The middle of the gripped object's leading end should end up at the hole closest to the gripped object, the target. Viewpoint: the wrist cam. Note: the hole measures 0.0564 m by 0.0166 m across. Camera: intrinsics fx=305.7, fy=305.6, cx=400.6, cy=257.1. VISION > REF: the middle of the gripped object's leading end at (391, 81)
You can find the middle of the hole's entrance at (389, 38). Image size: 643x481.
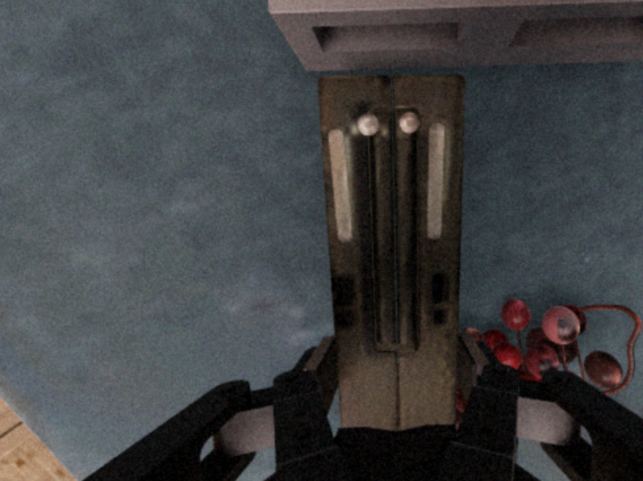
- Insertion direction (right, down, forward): [-0.02, -0.99, -0.11]
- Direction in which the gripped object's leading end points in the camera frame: [-0.02, -0.98, -0.21]
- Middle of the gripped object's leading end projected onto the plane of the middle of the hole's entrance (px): (390, 37)

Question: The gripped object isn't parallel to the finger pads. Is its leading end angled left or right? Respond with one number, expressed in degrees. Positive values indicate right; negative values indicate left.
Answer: 1

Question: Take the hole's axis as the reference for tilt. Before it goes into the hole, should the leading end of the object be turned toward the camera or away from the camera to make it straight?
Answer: away

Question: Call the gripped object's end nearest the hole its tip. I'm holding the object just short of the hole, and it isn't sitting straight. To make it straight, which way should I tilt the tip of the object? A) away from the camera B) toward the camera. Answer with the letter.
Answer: A

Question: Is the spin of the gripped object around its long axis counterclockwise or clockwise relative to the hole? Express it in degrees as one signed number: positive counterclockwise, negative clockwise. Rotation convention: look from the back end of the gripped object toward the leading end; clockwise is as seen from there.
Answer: -1
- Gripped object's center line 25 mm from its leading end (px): (393, 147)
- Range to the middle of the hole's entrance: 14.8 cm

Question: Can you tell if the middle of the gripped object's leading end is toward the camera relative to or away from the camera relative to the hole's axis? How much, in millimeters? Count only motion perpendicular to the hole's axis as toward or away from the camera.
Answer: 0 mm
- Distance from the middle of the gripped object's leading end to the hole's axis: 1 mm
